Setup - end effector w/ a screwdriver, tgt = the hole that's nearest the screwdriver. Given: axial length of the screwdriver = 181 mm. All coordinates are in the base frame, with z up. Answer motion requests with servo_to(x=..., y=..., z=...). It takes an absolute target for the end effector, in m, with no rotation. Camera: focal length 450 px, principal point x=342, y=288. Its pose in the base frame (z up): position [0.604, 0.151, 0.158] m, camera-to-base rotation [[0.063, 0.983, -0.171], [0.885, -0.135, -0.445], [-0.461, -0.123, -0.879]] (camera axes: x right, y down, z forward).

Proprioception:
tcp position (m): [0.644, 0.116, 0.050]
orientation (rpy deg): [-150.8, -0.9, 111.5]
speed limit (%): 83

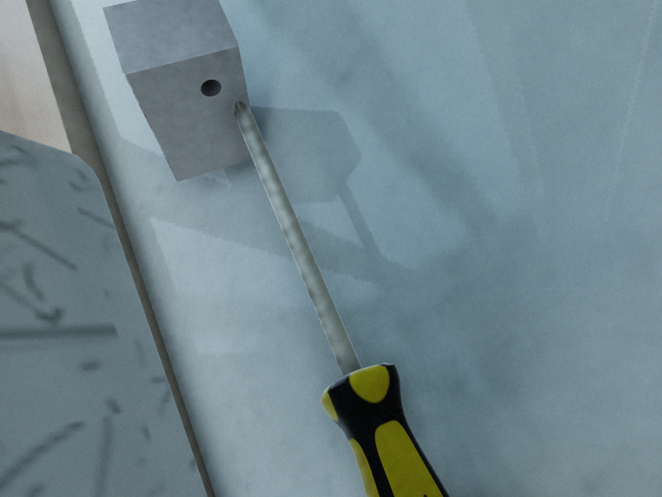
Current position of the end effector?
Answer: [0.644, 0.116, 0.050]

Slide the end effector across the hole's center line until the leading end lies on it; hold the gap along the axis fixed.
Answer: servo_to(x=0.645, y=0.112, z=0.056)
